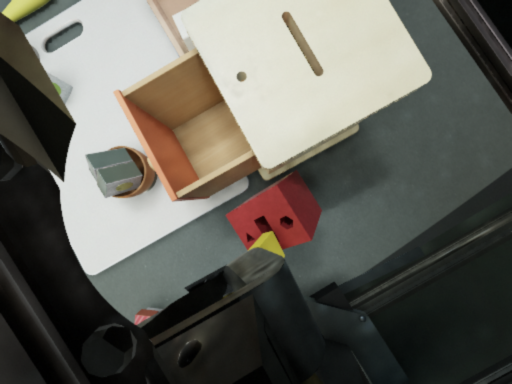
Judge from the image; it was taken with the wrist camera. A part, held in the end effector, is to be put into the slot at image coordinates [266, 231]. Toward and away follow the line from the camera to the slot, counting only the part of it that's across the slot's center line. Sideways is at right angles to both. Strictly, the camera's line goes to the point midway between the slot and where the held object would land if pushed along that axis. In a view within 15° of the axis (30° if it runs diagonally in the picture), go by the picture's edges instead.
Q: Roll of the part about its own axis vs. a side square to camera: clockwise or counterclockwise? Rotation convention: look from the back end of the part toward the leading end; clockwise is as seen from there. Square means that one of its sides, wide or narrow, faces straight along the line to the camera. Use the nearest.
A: clockwise
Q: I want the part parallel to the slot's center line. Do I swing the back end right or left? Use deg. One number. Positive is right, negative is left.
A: 1
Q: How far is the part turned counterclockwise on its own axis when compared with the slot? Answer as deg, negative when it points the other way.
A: -7
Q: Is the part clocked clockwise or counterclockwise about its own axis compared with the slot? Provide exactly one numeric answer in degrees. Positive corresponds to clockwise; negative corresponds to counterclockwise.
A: 7
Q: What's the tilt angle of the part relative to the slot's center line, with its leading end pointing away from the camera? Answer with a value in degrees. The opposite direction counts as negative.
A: -1
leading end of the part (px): (274, 243)
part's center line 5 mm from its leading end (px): (272, 247)
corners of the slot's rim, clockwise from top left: (253, 220), (263, 215), (280, 242), (269, 245)
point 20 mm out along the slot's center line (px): (256, 243)
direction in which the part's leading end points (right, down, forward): [0.48, -0.30, 0.82]
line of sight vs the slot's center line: 40°
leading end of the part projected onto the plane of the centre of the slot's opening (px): (275, 241)
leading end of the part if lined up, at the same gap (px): (264, 233)
